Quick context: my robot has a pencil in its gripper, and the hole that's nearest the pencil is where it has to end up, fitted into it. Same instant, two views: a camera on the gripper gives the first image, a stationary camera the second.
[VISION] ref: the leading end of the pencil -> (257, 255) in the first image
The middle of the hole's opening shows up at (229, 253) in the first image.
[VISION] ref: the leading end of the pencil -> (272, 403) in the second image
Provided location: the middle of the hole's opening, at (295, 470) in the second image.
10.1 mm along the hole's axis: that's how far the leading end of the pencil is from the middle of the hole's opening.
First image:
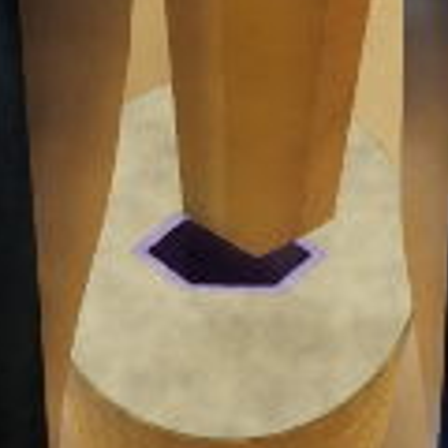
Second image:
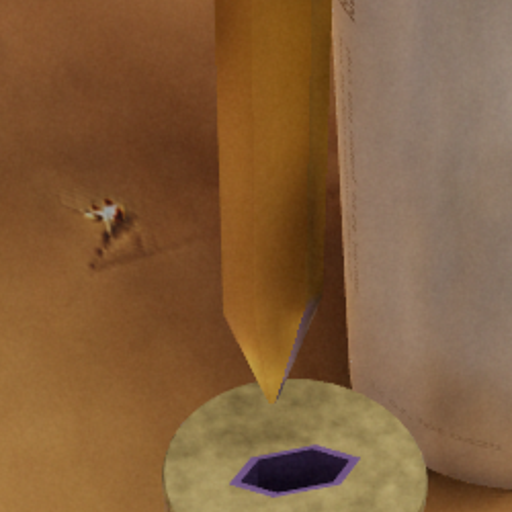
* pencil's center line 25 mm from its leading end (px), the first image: (259, 190)
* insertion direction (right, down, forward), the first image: [-0.02, 0.28, 0.96]
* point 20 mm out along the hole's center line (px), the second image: (301, 360)
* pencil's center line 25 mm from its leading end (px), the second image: (273, 235)
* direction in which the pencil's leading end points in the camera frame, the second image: [-0.01, 0.71, 0.71]
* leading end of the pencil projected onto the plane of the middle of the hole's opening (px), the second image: (270, 456)
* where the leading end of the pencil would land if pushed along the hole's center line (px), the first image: (255, 288)

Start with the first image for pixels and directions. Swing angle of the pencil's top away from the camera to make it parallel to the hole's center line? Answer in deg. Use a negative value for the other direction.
+6

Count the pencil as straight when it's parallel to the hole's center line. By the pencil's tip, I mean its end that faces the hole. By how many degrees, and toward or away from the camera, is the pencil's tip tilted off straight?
6 degrees, away from the camera.

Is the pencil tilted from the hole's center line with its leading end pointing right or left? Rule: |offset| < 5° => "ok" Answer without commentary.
ok

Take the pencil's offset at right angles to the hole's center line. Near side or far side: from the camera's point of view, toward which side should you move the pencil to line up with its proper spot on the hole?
Far side

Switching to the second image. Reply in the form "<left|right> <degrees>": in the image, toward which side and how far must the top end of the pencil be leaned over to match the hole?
right 2

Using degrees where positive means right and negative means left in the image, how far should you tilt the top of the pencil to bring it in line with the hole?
2°
